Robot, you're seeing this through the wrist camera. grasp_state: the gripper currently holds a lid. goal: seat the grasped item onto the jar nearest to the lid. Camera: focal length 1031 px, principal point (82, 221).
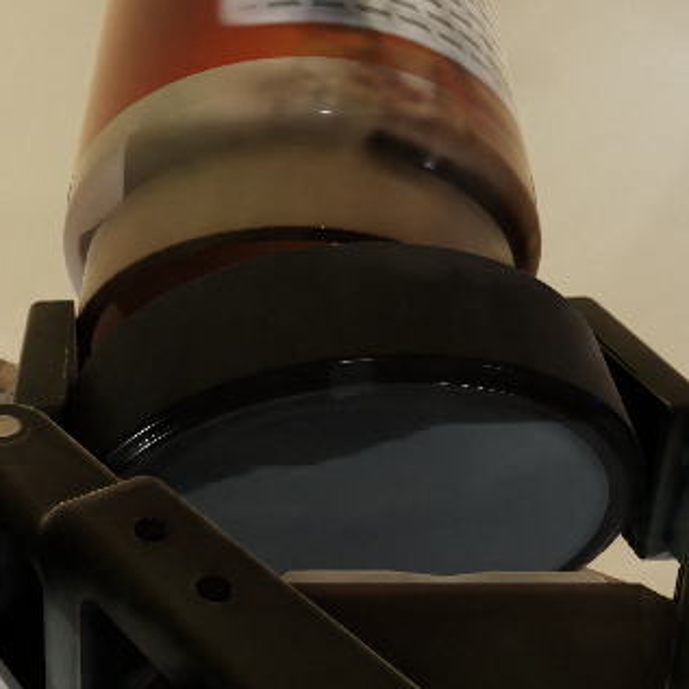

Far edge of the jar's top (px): (295, 482)
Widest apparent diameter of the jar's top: 455 px
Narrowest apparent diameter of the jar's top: 255 px
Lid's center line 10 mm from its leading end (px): (337, 482)
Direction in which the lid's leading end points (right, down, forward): [0.00, -0.71, 0.71]
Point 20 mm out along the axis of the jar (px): (291, 496)
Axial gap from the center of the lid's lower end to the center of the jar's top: 8.1 mm
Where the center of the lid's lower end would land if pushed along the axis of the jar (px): (324, 372)
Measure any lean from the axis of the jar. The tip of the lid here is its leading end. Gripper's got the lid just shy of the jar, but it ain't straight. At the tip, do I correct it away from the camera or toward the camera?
Toward
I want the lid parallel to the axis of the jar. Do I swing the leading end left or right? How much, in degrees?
Right, 8°
